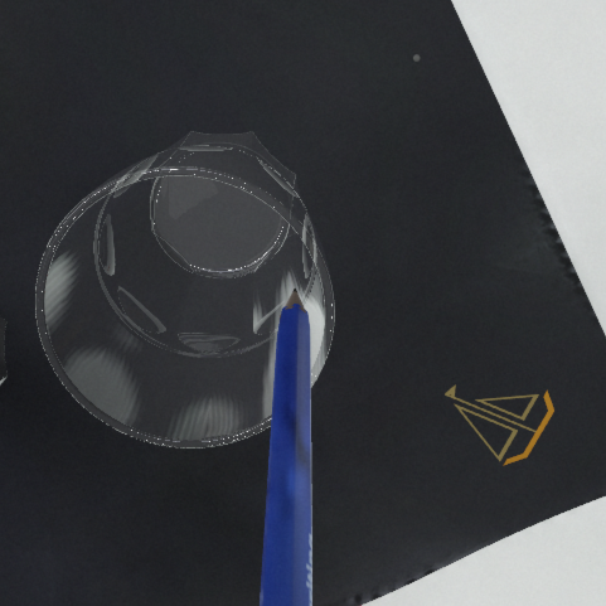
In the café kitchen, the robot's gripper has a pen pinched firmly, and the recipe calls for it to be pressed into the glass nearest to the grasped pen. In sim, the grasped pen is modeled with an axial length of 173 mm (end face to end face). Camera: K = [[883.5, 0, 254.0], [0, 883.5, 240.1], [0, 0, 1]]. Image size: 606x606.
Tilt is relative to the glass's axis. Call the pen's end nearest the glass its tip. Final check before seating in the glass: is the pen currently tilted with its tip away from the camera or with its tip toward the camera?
It is tilted with its tip 6° toward the camera.

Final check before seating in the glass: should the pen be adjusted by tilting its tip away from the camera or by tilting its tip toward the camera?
It should be adjusted by tilting its tip 6° away from the camera.

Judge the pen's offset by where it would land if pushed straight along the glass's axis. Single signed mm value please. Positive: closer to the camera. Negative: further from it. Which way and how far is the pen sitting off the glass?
14

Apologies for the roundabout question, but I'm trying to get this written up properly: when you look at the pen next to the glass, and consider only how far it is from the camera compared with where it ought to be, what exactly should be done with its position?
Move it farther from the camera

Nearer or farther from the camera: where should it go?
farther

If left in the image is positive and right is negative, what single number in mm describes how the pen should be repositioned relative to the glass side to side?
+27 mm

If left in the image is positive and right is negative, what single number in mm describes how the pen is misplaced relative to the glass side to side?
-27 mm
